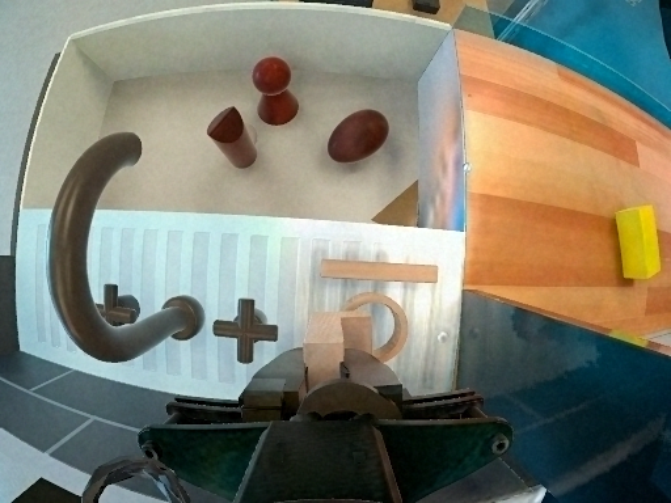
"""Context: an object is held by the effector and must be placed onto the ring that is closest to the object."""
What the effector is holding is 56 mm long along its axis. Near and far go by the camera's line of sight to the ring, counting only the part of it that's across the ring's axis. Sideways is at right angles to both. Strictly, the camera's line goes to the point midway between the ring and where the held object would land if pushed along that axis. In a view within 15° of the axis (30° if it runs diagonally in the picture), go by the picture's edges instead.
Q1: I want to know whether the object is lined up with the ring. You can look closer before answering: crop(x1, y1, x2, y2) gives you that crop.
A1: crop(250, 210, 460, 420)
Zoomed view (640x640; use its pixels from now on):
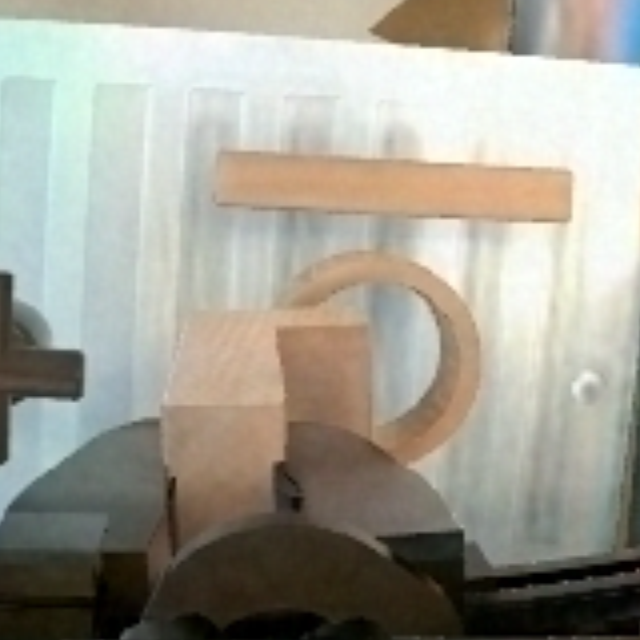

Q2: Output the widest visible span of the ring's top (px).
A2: 223 px

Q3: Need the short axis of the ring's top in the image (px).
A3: 209 px

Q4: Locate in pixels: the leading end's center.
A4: [276, 386]

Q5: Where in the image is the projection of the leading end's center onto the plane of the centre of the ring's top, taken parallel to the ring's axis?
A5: [275, 383]

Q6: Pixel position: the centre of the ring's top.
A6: [375, 368]

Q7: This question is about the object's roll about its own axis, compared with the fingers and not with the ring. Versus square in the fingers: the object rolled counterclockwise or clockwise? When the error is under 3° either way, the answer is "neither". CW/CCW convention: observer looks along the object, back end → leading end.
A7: neither

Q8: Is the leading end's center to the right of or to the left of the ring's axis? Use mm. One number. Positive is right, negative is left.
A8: -16.5

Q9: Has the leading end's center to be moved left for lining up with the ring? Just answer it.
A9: No

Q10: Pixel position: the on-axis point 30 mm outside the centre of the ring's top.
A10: [414, 412]

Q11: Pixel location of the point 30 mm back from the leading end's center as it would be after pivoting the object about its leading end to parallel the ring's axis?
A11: [296, 435]
